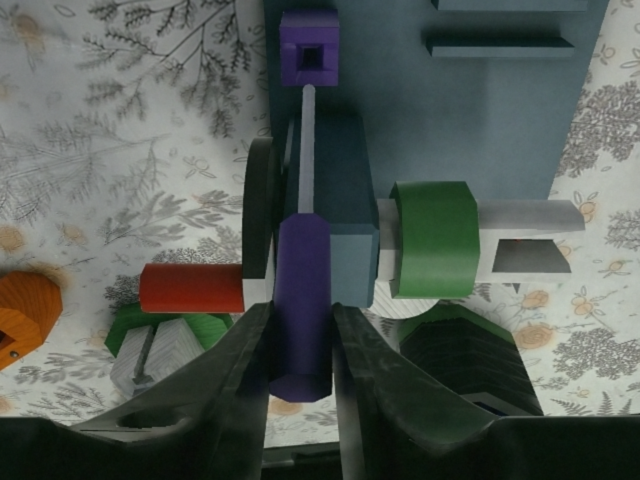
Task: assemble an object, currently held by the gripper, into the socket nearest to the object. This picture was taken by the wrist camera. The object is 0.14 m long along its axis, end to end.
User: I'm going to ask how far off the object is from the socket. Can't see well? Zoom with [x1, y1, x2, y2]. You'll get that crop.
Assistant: [260, 30, 370, 140]
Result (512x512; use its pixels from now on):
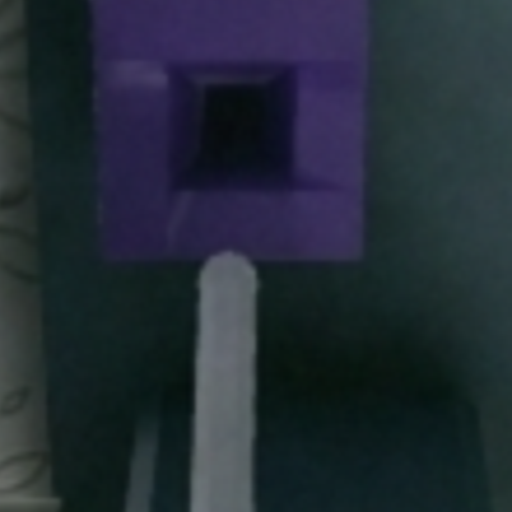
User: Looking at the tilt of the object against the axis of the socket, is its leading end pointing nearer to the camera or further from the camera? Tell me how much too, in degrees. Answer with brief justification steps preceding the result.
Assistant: If it were straight, the object would be seen about 20° from end-on
It's seen about 31° from end-on
Its rear end leans 31 - 20 = 11° further from the camera, so its leading end points nearer to the camera
=> 11° nearer
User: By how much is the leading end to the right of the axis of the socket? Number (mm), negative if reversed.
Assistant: +0.7
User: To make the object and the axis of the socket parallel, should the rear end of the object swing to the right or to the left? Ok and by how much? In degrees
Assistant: 1° left
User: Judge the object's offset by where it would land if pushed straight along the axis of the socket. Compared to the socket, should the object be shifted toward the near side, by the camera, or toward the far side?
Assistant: Toward the near side, 8.5 mm.
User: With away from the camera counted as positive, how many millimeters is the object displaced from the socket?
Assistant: 8.5 mm
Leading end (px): (228, 267)
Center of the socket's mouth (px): (230, 127)
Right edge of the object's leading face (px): (254, 269)
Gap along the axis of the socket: 14.4 mm
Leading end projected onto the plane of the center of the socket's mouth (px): (231, 216)
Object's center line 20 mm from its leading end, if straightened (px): (223, 348)
